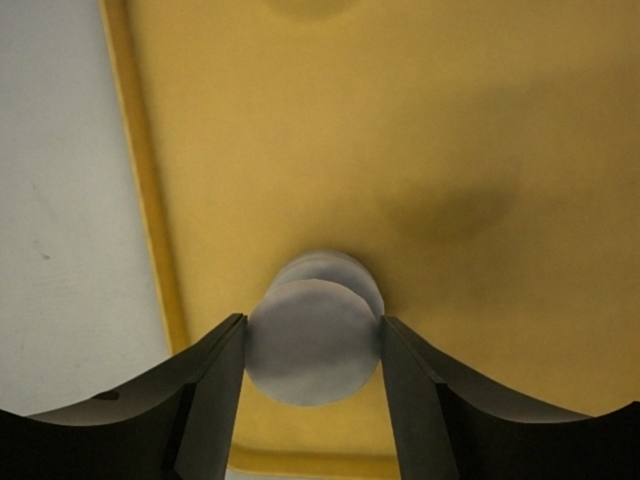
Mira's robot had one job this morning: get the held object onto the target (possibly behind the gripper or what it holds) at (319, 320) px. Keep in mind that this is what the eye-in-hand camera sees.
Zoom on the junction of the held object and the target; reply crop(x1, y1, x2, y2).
crop(150, 190, 400, 440)
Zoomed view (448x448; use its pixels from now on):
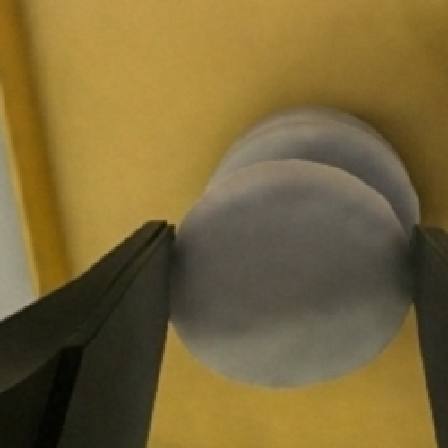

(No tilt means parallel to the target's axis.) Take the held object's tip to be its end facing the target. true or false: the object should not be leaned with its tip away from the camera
false

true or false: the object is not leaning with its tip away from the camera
true

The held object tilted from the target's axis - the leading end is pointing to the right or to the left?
Left

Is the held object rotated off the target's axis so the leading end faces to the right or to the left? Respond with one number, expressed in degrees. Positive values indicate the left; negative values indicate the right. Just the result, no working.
14

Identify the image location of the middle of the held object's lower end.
(289, 271)

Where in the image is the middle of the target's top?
(303, 233)

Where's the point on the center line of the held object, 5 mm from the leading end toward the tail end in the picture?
(290, 286)

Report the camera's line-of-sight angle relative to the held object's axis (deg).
36°

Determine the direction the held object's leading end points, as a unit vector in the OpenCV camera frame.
[-0.06, -0.37, 0.93]

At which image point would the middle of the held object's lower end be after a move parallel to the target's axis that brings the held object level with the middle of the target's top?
(303, 231)

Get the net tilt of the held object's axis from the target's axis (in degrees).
14°
